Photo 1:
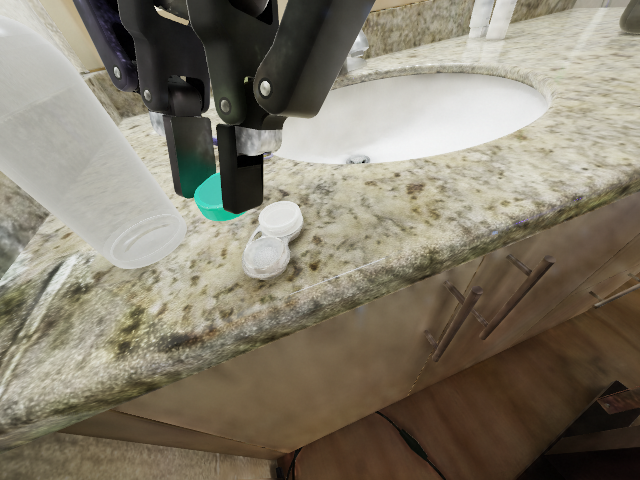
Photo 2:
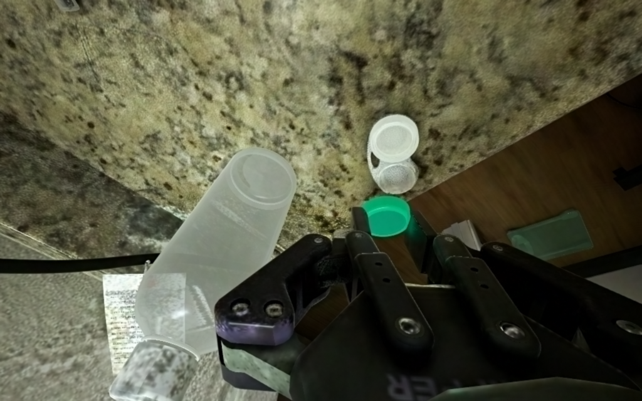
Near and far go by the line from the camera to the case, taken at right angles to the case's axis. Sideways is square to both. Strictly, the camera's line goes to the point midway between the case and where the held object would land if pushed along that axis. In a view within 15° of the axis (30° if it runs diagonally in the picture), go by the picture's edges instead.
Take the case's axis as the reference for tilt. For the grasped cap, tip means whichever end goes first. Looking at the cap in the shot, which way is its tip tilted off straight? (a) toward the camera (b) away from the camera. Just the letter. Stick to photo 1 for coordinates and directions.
b
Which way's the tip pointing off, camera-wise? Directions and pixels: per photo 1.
Away from the camera.
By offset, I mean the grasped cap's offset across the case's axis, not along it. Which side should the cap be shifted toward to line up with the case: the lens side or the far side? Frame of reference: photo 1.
the lens side
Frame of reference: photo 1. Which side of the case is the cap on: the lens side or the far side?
the far side
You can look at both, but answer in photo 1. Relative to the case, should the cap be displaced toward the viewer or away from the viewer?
Toward the viewer
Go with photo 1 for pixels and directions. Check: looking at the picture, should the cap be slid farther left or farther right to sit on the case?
Farther right
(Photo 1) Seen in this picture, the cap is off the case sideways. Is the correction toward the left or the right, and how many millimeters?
Toward the right, 4.9 mm
